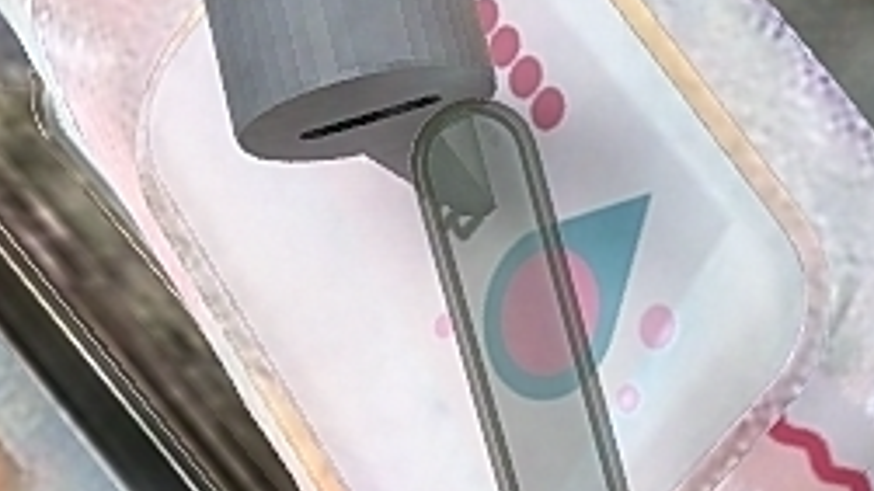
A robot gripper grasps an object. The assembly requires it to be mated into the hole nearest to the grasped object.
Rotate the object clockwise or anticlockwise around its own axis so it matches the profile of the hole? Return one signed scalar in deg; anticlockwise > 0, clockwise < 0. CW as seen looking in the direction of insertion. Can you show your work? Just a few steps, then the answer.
Across its leading end, its midline runs from [414, 115] to [500, 86]
Matched to the hole, that would run from [408, 115] to [505, 87]
So it's rolled about 19° anticlockwise
Final answer: -19
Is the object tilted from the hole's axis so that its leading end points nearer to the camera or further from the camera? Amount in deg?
10° nearer
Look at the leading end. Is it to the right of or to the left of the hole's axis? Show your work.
Leading end at [456, 101], hole at [370, 118]
Gap along the axis ≈ 0.5 mm
Pushed straight in, it lands at [455, 95]
Its miss has a component of 87.9 px to the right
Scale that way ≈ 13.0 px/mm
Offset = 87.9 / 13.0 = 6.8 mm
Final answer: Right
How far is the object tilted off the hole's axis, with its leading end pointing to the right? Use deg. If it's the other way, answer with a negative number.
-1
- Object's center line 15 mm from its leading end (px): [509, 288]
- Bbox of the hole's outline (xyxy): [295, 93, 443, 141]
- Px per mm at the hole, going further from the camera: 3.9
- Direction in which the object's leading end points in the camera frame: [-0.27, -0.96, -0.01]
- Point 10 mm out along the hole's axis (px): [400, 241]
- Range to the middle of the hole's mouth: 9.2 cm
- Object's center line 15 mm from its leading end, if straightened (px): [505, 287]
